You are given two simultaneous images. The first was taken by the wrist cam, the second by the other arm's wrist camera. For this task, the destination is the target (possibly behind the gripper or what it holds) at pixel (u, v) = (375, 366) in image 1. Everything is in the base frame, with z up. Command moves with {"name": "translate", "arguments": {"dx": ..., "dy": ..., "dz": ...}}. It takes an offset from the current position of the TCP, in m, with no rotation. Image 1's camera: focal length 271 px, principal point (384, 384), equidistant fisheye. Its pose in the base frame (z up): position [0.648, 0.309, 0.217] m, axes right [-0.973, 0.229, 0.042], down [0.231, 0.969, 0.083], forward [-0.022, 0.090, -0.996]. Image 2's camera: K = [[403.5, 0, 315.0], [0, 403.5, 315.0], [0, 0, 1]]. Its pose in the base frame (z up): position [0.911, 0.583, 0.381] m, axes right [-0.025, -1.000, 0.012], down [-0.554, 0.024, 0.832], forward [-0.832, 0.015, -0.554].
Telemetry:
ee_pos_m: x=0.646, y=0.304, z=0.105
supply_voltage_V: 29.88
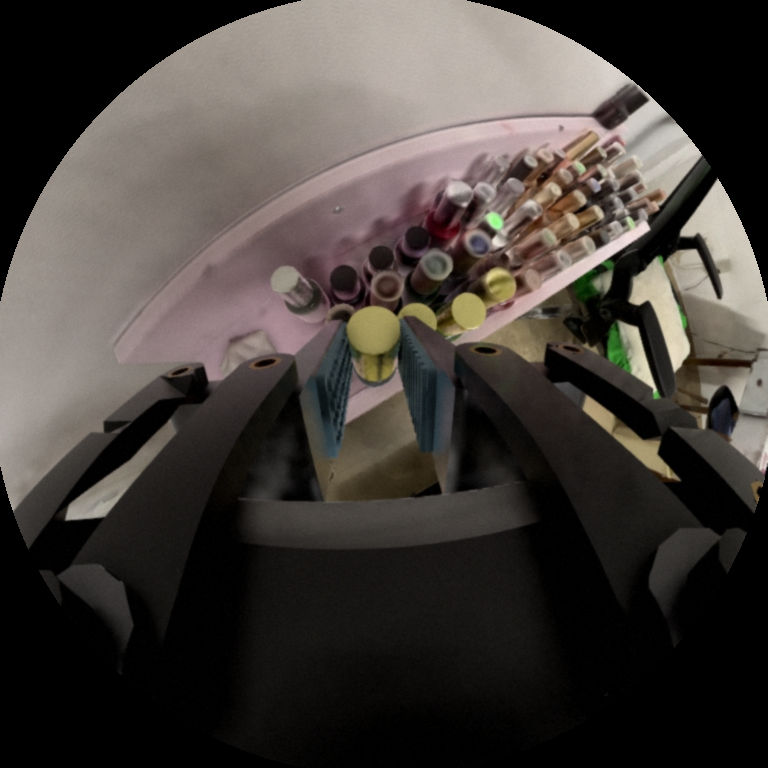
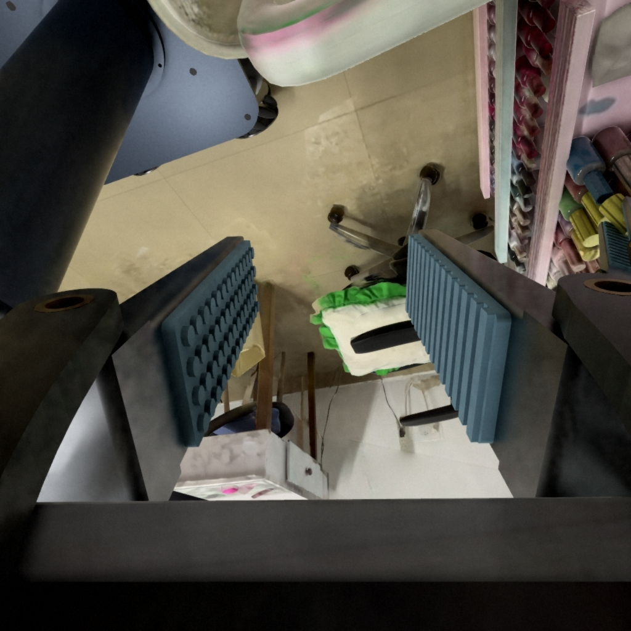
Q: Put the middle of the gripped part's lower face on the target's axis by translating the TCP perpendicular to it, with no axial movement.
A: {"name": "translate", "arguments": {"dx": 0.000, "dy": 0.003, "dz": 0.000}}
